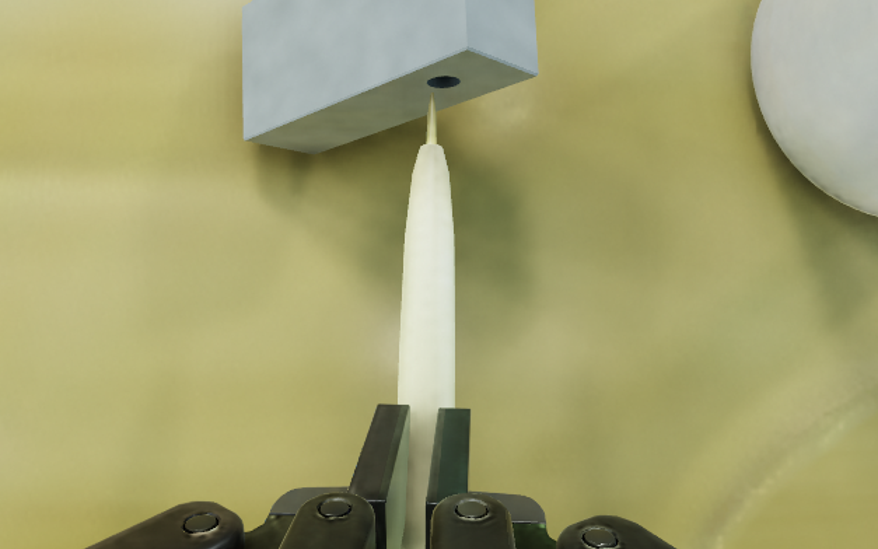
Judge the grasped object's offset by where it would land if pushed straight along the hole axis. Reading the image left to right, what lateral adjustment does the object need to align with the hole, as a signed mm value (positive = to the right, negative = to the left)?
+2.8 mm
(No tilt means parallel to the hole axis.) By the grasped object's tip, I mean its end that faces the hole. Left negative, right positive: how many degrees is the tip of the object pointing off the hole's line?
3°
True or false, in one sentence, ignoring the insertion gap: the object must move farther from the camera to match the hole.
True, it must move farther from the camera.
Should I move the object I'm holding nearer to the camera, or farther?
I should move it farther.
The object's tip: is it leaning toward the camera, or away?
away
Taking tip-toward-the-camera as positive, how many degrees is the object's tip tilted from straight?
-10 degrees
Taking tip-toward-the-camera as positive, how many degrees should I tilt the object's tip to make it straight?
10 degrees
